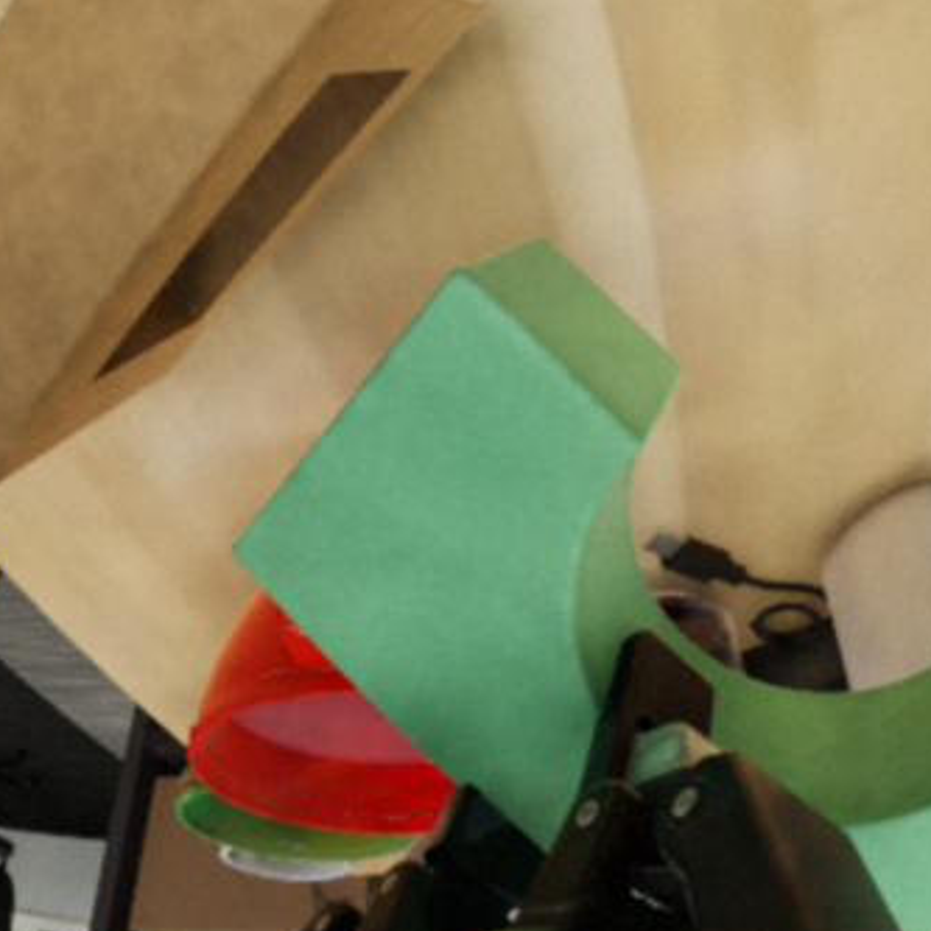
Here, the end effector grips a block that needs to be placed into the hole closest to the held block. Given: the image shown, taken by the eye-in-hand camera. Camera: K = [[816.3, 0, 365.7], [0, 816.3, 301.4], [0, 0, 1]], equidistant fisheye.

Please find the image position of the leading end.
(379, 396)
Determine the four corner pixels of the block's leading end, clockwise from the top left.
(451, 263), (539, 229), (334, 476), (225, 550)
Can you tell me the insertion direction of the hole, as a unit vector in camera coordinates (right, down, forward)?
[-0.69, -0.72, 0.05]
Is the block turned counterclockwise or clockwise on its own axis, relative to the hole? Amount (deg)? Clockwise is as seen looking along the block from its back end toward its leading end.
3° counterclockwise
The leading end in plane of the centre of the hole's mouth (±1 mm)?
No
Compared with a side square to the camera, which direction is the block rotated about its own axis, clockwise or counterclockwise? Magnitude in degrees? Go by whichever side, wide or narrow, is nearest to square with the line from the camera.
34° counterclockwise
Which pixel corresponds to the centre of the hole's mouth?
(248, 225)
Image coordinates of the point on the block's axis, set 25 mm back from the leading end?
(476, 494)
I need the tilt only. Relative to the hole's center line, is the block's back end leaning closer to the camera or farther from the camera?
Closer
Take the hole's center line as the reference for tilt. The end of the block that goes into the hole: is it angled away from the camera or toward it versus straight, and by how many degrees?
Away from the camera, 12°
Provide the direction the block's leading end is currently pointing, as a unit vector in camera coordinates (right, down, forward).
[-0.69, -0.68, 0.25]
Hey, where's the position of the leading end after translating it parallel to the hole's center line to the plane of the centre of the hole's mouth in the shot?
(231, 242)
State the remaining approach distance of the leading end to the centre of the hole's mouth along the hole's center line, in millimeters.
39 mm
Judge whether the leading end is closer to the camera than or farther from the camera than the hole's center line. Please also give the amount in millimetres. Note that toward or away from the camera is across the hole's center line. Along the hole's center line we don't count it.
Can't tell exactly from this view: probably between 8 mm closer and 2 mm farther. I'd look again from closer, or from another side.
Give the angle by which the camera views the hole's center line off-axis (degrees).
78
